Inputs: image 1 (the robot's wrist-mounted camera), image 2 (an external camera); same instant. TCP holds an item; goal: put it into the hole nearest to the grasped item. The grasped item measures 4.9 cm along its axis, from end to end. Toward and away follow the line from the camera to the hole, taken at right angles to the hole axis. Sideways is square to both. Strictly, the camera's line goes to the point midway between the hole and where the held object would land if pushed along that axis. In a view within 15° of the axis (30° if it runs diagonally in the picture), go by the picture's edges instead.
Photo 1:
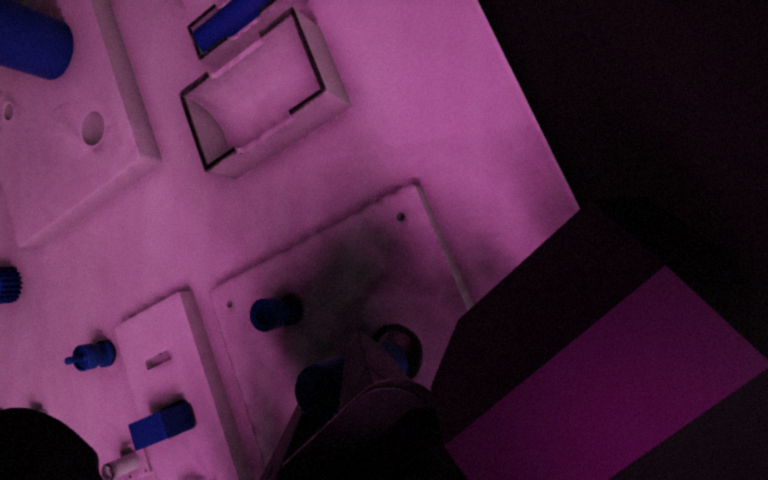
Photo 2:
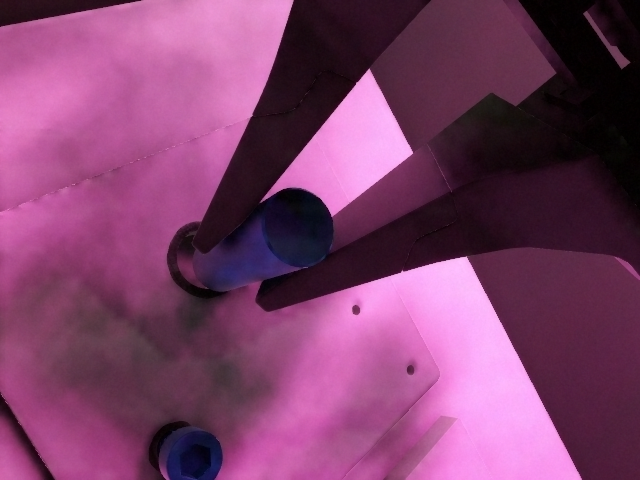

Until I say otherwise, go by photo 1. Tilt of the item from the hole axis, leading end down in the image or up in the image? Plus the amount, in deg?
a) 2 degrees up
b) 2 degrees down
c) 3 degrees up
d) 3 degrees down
b

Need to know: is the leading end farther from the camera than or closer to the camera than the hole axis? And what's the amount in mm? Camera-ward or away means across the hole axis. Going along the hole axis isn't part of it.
Farther, 3.1 mm

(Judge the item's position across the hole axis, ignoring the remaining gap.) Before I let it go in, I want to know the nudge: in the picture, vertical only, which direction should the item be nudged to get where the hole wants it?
Up
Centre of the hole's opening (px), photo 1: (395, 353)
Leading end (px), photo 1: (388, 362)
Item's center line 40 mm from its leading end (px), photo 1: (334, 385)
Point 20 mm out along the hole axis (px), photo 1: (372, 364)
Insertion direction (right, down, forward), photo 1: [0.41, 0.01, 0.91]
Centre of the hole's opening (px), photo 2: (207, 258)
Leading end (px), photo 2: (220, 263)
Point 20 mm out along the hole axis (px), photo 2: (232, 244)
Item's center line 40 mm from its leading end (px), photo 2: (280, 235)
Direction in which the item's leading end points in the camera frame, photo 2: [-0.49, 0.19, 0.85]
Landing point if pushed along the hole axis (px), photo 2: (218, 264)
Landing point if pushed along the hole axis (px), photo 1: (390, 361)
